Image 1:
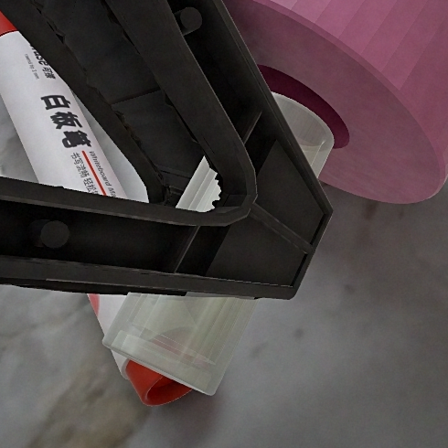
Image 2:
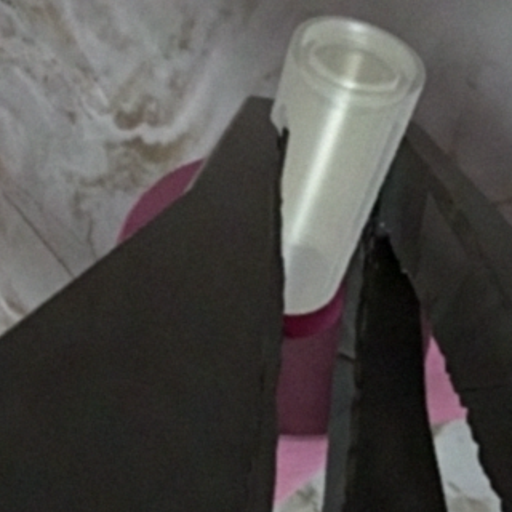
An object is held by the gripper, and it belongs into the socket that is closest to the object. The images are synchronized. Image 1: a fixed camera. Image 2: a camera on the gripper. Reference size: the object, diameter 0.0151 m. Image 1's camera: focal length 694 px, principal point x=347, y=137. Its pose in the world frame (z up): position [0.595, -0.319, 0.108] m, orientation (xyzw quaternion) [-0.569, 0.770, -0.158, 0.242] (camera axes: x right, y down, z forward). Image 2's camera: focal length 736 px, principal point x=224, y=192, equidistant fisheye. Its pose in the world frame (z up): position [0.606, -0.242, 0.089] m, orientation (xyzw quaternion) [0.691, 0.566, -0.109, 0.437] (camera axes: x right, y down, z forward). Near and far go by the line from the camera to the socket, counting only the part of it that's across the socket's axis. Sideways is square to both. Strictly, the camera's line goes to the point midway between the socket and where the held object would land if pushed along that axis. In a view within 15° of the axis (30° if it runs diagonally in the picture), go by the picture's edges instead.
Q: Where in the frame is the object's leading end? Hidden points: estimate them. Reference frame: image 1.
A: x=285, y=121
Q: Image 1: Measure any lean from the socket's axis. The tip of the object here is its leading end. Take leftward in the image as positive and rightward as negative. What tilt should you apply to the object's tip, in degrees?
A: -6°
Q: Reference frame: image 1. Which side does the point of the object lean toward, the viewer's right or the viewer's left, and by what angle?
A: The viewer's left, 6°
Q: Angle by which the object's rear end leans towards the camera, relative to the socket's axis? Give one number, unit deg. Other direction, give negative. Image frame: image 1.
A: 3
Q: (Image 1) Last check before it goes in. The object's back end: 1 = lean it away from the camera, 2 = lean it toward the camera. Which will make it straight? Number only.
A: 1
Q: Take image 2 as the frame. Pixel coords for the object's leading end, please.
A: x=285, y=269
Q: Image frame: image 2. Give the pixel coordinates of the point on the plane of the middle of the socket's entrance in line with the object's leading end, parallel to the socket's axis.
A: x=280, y=278
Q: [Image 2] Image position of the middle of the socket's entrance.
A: x=283, y=279
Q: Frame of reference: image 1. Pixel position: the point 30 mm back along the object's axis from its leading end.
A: x=181, y=319
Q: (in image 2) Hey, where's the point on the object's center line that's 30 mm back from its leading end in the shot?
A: x=343, y=100
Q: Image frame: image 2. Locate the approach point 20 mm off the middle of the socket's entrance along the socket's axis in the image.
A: x=333, y=192
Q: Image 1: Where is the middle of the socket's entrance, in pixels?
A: x=292, y=108
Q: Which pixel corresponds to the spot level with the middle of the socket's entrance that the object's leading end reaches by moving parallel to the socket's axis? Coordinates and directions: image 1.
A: x=294, y=108
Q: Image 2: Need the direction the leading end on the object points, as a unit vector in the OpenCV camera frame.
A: [-0.15, 0.69, 0.71]
